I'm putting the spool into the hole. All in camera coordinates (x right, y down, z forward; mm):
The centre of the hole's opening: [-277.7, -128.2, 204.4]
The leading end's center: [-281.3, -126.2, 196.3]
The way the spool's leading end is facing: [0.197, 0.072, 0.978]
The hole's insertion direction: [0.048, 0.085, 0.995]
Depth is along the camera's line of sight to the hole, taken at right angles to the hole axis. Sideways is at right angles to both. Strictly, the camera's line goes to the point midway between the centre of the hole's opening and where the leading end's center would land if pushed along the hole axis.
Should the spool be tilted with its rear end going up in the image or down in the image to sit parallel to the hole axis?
Up
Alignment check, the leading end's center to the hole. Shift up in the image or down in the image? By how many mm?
4 mm up
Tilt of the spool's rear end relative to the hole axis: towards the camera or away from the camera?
Away
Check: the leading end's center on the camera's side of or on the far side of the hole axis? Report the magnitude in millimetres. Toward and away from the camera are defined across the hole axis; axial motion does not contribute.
2 mm to the far side
